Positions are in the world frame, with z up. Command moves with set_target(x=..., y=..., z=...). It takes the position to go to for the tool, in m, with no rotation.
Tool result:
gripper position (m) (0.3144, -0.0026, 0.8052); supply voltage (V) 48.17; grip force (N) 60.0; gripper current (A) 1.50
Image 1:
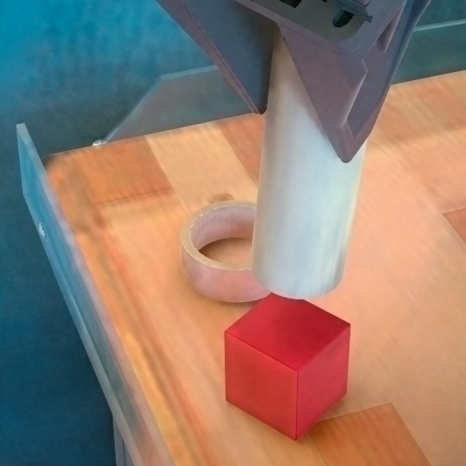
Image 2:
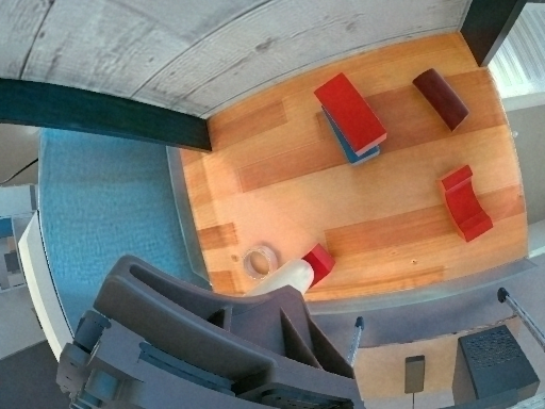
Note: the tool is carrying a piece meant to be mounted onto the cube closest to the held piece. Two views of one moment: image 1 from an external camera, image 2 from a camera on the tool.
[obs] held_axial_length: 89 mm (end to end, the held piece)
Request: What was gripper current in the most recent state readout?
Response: 1.50 A
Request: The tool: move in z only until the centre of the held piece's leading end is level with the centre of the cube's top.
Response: set_target(x=0.3144, y=-0.0026, z=0.7860)
